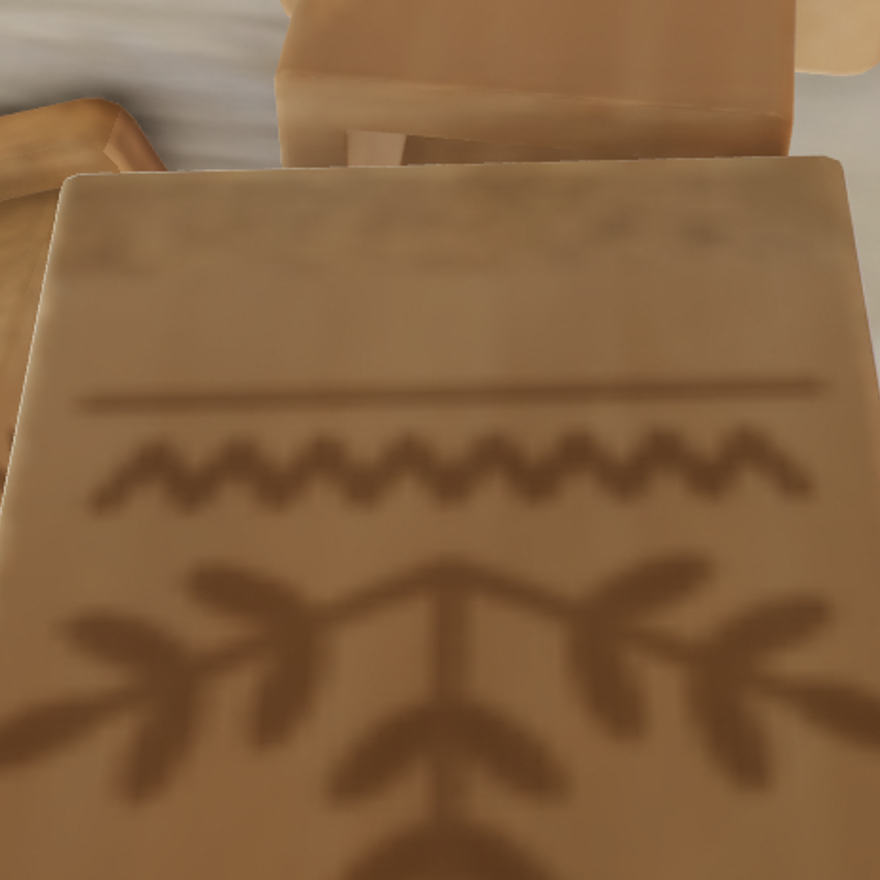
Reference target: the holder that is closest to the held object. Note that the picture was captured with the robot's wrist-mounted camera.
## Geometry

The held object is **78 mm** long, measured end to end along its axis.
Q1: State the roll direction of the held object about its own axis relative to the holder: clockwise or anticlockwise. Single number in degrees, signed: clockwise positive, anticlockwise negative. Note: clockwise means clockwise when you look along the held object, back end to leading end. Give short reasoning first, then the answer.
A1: Across its leading end, its midline runs from (124, 413) to (819, 392)
Matched to the holder, that would run from (121, 402) to (817, 404)
So it's rolled about 3° anticlockwise
Answer: -3

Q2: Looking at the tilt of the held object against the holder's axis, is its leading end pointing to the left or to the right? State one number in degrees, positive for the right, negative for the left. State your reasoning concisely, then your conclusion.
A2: Leading end at (470, 403)
20 mm back along its center line: (469, 694)
If it were straight, that would be at (425, 690)
The difference has a component of 44.3 px to the right
At about 18.42 px/mm, that's 44.3 / 18.42 = 2.4 mm
Its back end leans asin(2.4 / 20) = 7° that way, so its leading end points to the left
Answer: -7

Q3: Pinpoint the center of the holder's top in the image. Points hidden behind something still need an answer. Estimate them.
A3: (525, 270)

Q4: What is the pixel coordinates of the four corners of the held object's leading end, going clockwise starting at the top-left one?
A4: (57, 170), (846, 144), (797, 587), (176, 605)

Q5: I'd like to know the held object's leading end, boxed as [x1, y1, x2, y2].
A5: [57, 144, 846, 605]

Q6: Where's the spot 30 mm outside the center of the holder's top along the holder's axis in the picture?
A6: (467, 673)

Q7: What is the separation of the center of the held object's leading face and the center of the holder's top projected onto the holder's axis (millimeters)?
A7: 11.4

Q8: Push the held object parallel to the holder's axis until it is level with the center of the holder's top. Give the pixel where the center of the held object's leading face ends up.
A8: (492, 266)
